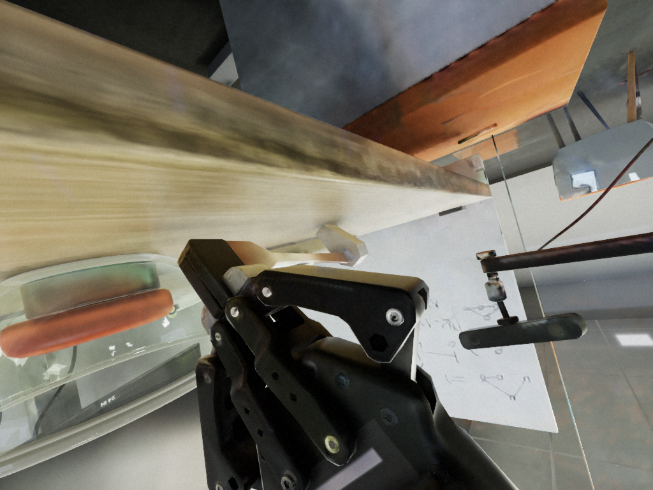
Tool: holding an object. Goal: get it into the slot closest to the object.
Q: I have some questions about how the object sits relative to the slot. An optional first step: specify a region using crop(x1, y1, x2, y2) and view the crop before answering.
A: crop(300, 210, 400, 310)
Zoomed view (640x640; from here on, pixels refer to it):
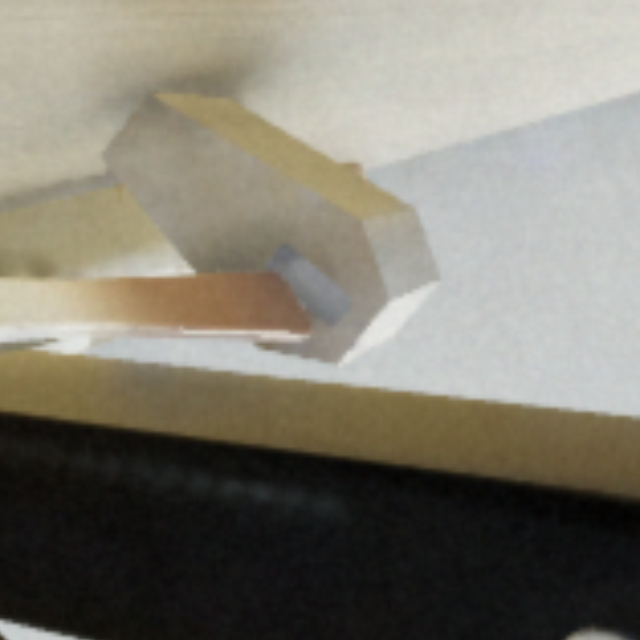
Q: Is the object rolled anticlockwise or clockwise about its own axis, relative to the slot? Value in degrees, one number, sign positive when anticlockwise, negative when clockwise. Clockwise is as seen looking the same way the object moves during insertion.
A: -14.9
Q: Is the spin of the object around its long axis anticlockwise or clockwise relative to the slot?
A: Clockwise
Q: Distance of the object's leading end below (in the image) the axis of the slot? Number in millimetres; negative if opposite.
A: 3
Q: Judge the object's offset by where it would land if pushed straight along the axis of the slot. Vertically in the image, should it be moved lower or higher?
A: Higher
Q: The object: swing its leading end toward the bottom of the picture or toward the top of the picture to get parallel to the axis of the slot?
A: Up
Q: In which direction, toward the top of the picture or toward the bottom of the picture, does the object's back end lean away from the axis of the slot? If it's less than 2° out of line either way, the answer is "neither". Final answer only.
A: Up
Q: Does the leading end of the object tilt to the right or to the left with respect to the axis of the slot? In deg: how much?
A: Right, 12.7°
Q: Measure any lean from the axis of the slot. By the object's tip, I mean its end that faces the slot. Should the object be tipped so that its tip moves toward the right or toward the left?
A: Its tip should move toward the left.
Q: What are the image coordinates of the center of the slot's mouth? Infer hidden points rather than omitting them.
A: (308, 284)
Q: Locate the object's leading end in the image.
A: (293, 305)
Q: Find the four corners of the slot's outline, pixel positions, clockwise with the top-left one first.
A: (284, 240), (355, 301), (332, 329), (262, 268)
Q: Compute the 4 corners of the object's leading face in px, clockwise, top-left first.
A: (268, 281), (282, 270), (318, 330), (303, 341)
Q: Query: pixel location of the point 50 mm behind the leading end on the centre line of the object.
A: (117, 307)
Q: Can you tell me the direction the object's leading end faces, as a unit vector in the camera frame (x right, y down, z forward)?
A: [0.50, 0.04, 0.86]
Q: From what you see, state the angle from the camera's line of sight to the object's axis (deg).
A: 26.3°
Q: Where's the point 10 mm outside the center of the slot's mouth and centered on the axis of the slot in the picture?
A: (292, 290)
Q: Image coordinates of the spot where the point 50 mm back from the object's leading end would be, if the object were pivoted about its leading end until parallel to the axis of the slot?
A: (197, 340)
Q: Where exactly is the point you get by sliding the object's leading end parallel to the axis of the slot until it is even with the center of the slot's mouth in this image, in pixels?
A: (299, 303)
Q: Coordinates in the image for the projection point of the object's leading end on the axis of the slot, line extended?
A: (302, 287)
